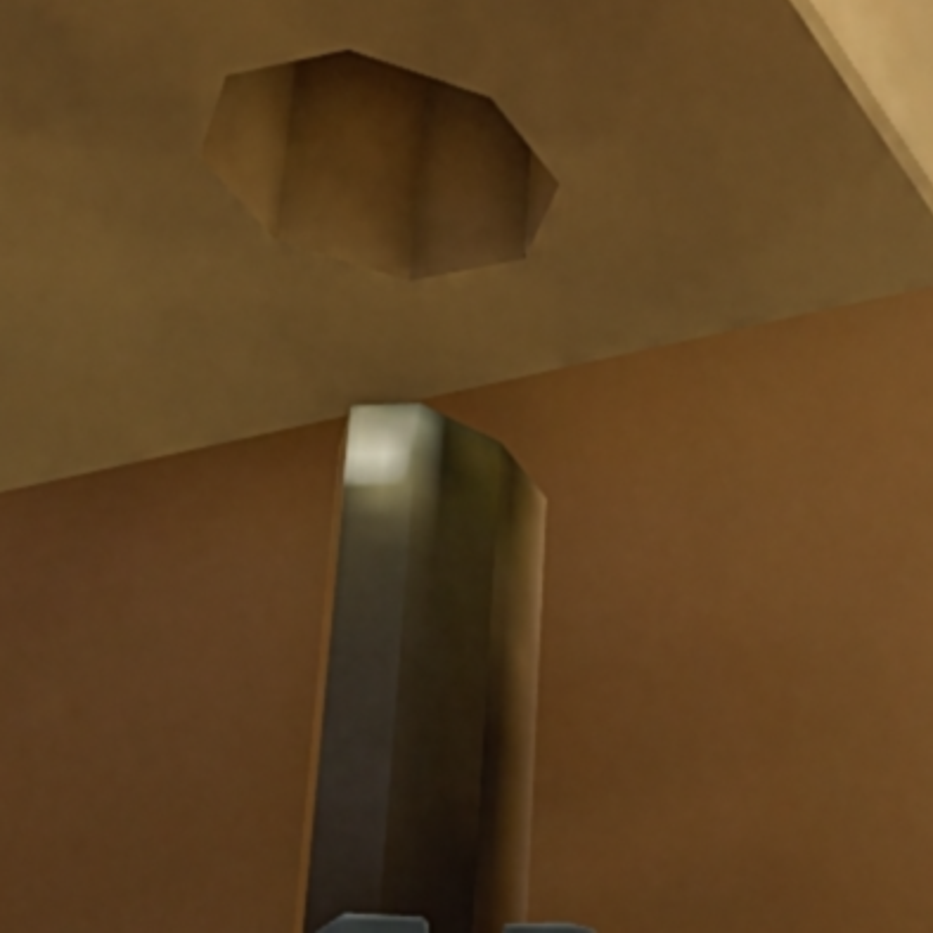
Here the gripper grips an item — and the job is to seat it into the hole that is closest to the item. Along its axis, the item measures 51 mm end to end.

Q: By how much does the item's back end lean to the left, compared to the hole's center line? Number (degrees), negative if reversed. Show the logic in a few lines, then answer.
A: Leading end at [443, 459]
10 mm back along its center line: [426, 713]
If it were straight, that would be at [424, 716]
The difference has a component of 1.5 px to the right
At about 29.52 px/mm, that's 1.5 / 29.52 = 0.1 mm
Its back end leans asin(0.1 / 10) = 1° that way, so its leading end points to the left
=> -1
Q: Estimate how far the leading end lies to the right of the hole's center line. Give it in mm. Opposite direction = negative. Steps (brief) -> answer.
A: Leading end at [443, 459], hole at [379, 170]
Gap along the axis ≈ 12.3 mm
Pushed straight in, it lands at [465, 176]
Its miss has a component of 85.5 px to the right
Scale that way ≈ 26.37 px/mm
Offset = 85.5 / 26.37 = 3.2 mm
=> 3.2
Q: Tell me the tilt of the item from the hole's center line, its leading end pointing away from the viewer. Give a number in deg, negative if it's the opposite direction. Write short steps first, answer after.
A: Leading end at [443, 459]
10 mm back along its center line: [426, 713]
If it were straight, that would be at [424, 716]
The difference has a component of 3.4 px toward the viewer
At about 13.71 px/mm, that's 3.4 / 13.71 = 0.2 mm
Its back end leans asin(0.2 / 10) = 1° that way, so its leading end points away from the viewer
=> 1
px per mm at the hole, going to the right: 26.4
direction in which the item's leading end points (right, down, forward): [0.02, -0.74, 0.68]
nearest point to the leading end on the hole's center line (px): [353, 452]
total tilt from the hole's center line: 1°
